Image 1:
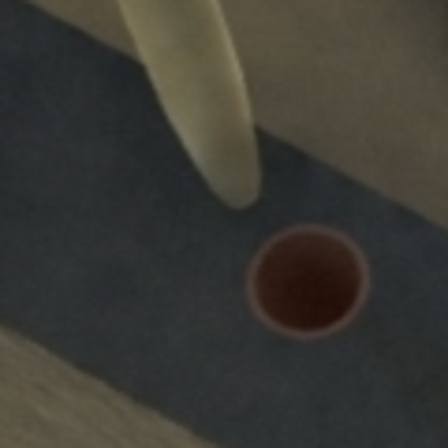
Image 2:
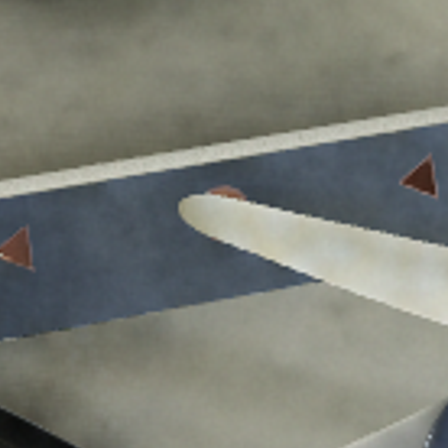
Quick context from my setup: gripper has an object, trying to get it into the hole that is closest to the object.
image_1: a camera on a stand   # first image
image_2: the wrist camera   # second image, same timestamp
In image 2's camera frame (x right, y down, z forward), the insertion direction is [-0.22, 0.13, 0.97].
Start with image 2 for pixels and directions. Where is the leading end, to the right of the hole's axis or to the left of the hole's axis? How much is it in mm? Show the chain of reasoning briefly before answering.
Leading end at [186, 207], hole at [224, 213]
Gap along the axis ≈ 3.0 mm
Pushed straight in, it lands at [182, 206]
Its miss has a component of 42.1 px left
Scale that way ≈ 6.78 px/mm
Offset = 42.1 / 6.78 = 6.2 mm
So: left, 6.2 mm
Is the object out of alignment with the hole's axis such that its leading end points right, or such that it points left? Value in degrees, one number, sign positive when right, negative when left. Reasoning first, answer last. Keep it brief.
Leading end at [186, 207]
50 mm back along its center line: [259, 228]
If it were straight, that would be at [270, 222]
The difference has a component of 11.5 px left
At about 8.01 px/mm, that's 11.5 / 8.01 = 1.4 mm
Its tail end leans asin(1.4 / 50) = 2° that way, so its leading end points right
So: 2
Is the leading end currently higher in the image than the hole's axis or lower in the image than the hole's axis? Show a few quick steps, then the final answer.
Leading end at [186, 207], hole at [224, 213]
Gap along the axis ≈ 3.0 mm
Pushed straight in, it lands at [182, 206]
Its miss has a component of 7.2 px toward the top of the picture
Scale that way ≈ 7.03 px/mm
Offset = 7.2 / 7.03 = 1.0 mm
So: higher
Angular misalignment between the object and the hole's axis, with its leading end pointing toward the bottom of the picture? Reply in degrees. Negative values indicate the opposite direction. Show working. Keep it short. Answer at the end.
Leading end at [186, 207]
50 mm back along its center line: [259, 228]
If it were straight, that would be at [270, 222]
The difference has a component of 5.3 px toward the bottom of the picture
At about 8.36 px/mm, that's 5.3 / 8.36 = 0.6 mm
Its tail end leans asin(0.6 / 50) = 1° that way, so its leading end points toward the top of the picture
So: -1
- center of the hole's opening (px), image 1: [308, 281]
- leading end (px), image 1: [241, 194]
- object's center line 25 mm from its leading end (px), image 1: [177, 23]
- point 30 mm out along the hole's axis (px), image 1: [251, 83]
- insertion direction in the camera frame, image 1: [0.10, 0.40, 0.91]
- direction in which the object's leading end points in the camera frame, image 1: [0.13, 0.41, 0.90]
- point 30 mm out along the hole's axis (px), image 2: [274, 222]
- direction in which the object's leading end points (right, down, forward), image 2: [-0.19, 0.11, 0.97]
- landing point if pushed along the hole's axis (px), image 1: [246, 213]
